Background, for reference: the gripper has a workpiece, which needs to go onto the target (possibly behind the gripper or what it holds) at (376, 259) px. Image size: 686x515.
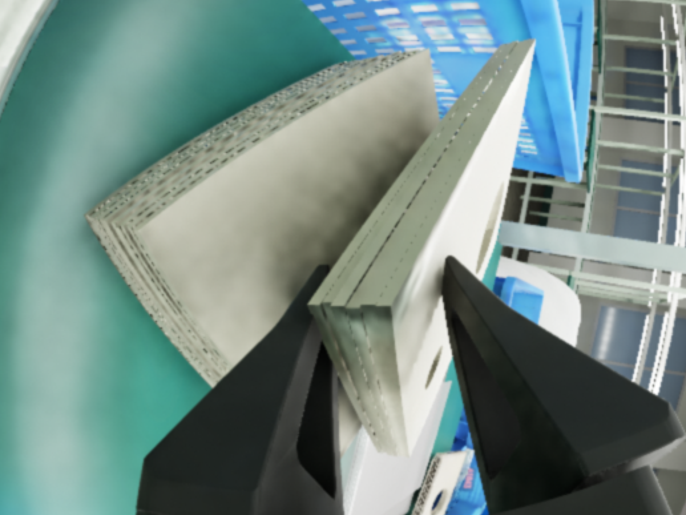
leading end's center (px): [437, 256]
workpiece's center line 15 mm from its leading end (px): [466, 266]
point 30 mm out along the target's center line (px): [431, 272]
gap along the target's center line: 2.49 cm
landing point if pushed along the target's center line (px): [395, 247]
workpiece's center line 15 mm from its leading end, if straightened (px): [466, 262]

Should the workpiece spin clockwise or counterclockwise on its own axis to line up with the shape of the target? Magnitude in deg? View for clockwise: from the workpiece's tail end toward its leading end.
clockwise, 5 degrees

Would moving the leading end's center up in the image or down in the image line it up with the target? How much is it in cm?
down, 0.76 cm

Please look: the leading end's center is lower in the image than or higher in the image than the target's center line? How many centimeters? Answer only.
higher, 0.76 cm

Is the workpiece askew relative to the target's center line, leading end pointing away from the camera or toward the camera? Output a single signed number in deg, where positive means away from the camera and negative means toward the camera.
-12

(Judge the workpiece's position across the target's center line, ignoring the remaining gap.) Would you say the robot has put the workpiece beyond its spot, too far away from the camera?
Yes

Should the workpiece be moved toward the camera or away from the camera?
toward the camera

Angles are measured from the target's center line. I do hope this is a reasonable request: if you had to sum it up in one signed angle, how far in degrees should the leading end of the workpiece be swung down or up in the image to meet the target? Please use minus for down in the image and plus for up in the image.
-6°
